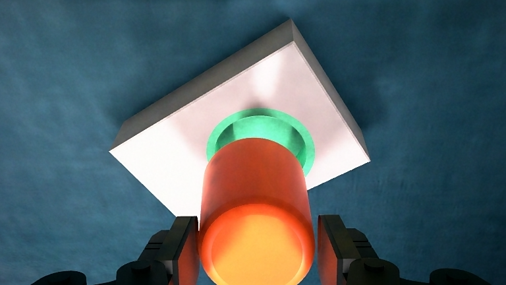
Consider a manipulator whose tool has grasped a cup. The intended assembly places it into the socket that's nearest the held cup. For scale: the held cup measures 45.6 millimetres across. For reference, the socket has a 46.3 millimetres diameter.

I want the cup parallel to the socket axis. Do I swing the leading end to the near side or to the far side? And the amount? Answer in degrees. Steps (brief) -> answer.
Leading end at [254, 185]
50 mm back along its center line: [252, 248]
If it were straight, that would be at [250, 277]
The difference has a component of 25.1 px to the near side
At about 1.92 px/mm, that's 25.1 / 1.92 = 13.1 mm
Its rear end leans asin(13.1 / 50) = 15° that way, so its leading end points to the far side
Answer: near side, 15°
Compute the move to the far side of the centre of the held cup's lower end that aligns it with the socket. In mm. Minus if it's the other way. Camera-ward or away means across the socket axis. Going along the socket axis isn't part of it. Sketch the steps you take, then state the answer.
Leading end at [254, 185], socket at [260, 154]
Gap along the axis ≈ 28.3 mm
Pushed straight in, it lands at [255, 148]
Its miss has a component of 6.3 px to the near side
Scale that way ≈ 1.62 px/mm
Offset = 6.3 / 1.62 = 3.9 mm
Answer: 3.9
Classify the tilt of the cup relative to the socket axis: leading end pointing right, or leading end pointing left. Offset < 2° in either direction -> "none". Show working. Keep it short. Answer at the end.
Leading end at [254, 185]
50 mm back along its center line: [252, 248]
If it were straight, that would be at [250, 277]
The difference has a component of 2.0 px right
At about 2.88 px/mm, that's 2.0 / 2.88 = 0.7 mm
Its rear end leans asin(0.7 / 50) = 1° that way, so its leading end points left
Answer: none
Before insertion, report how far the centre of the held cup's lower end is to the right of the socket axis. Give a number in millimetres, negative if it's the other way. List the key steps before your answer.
Leading end at [254, 185], socket at [260, 154]
Gap along the axis ≈ 28.3 mm
Pushed straight in, it lands at [255, 148]
Its miss has a component of 5.1 px left
Scale that way ≈ 2.0 px/mm
Offset = 5.1 / 2.0 = 2.6 mm
Answer: -2.6
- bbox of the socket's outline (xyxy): [214, 115, 306, 189]
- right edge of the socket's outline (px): [306, 156]
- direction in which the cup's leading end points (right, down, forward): [0.01, -0.34, 0.94]
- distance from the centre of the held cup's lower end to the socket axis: 4.7 mm
